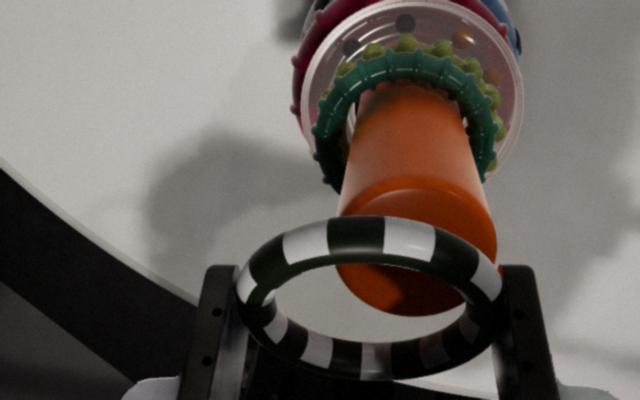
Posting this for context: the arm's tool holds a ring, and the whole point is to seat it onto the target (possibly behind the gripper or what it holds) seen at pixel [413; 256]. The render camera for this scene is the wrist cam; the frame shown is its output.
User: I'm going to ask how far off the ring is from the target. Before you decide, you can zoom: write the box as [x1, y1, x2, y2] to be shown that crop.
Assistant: [140, 10, 530, 400]
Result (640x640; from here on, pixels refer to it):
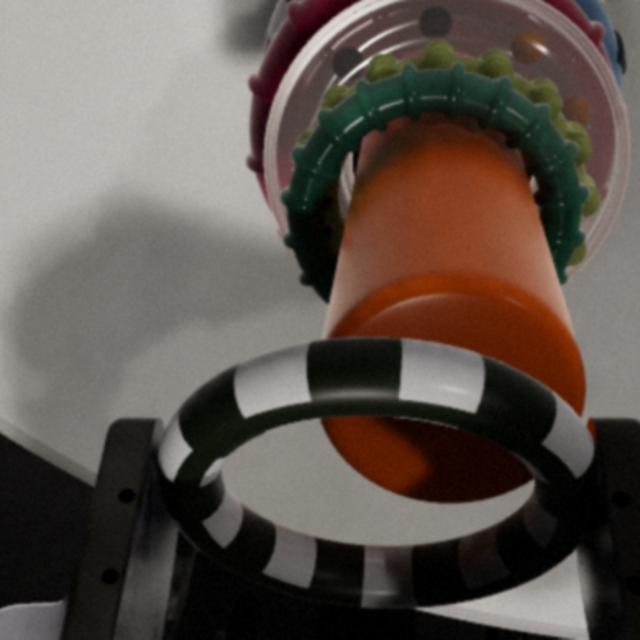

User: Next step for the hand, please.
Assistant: Tilt the ring's rear end 21 degrees toward the camera, pivoting on its leading end. Move the ring 10.2 mm right and 2.1 mm toward the camera. Then push it straight on.
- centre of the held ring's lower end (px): (376, 460)
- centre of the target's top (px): (448, 404)
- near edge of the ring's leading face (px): (372, 327)
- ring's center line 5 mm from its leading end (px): (375, 491)
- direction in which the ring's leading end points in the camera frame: [0.08, -0.75, 0.65]
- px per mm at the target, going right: 6.8
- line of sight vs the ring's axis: 57 degrees
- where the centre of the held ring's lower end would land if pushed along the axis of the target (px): (379, 413)
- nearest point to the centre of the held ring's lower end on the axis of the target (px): (450, 450)
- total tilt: 21 degrees
